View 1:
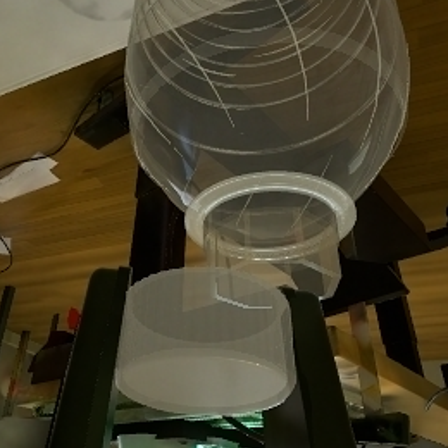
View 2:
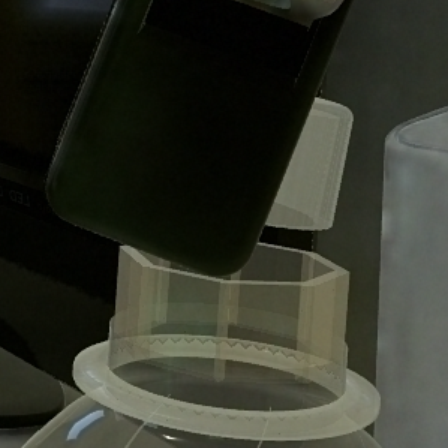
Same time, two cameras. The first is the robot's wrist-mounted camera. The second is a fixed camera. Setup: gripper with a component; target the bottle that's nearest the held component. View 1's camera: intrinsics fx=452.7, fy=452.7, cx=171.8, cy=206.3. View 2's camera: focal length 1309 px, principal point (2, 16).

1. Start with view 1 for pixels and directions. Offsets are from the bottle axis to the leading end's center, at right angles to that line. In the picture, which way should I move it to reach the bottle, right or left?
right

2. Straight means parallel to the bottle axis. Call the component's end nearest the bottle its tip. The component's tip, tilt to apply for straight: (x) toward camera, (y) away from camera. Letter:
x
